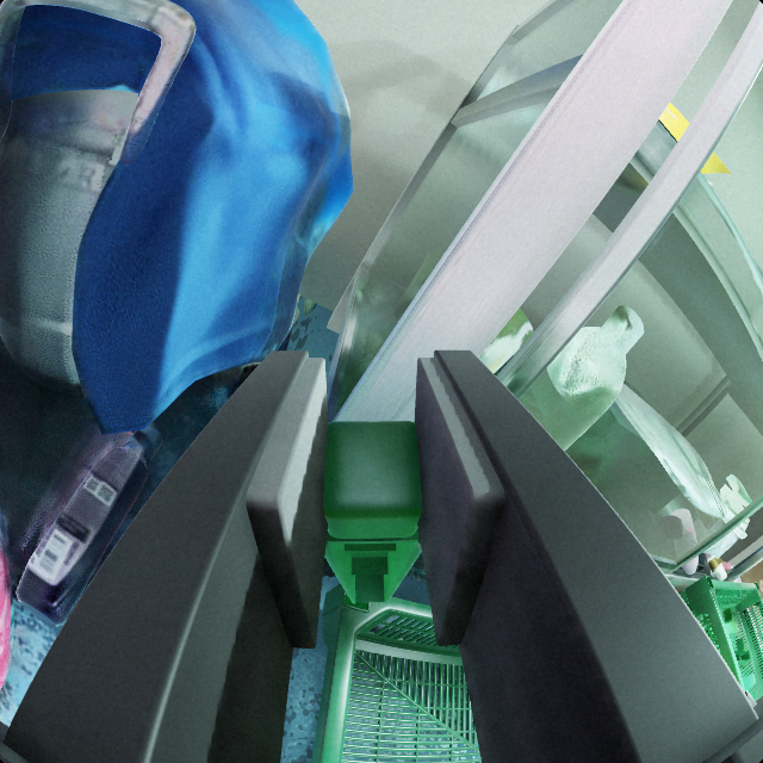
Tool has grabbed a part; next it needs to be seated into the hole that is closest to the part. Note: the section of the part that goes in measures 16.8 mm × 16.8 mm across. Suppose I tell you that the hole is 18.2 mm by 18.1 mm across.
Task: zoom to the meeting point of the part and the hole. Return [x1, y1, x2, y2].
[300, 530, 450, 680]
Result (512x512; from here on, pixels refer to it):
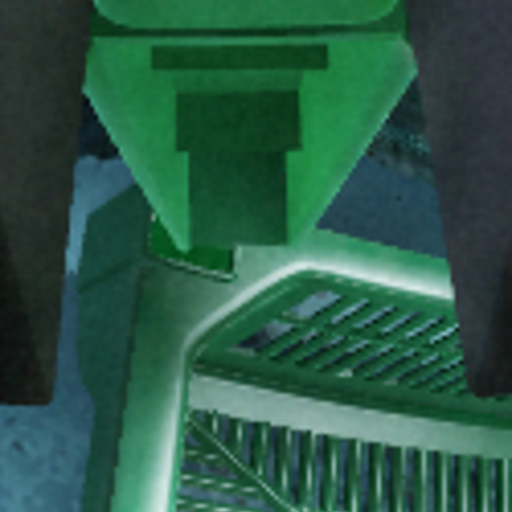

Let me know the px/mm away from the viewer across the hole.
4.2

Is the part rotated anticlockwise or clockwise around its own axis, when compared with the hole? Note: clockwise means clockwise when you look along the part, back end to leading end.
anticlockwise

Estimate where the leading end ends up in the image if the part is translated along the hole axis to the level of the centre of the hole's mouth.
(194, 230)

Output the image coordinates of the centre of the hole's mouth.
(196, 223)

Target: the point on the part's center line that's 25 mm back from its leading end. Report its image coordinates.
(237, 190)

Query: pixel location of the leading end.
(237, 204)

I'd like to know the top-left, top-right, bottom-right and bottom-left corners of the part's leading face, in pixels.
(192, 163), (280, 162), (283, 245), (193, 247)

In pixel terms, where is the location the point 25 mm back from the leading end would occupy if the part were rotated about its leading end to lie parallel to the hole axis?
(304, 163)

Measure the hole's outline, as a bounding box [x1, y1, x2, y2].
[149, 172, 240, 274]

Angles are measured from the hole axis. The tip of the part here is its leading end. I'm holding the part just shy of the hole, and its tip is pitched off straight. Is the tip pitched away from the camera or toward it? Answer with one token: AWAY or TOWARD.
AWAY

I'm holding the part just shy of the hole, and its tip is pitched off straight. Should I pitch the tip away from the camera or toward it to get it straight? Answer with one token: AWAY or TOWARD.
TOWARD

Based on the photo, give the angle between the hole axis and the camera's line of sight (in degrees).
32

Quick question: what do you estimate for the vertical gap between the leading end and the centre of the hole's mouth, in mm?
18.5

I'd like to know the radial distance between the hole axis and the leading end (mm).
1.7
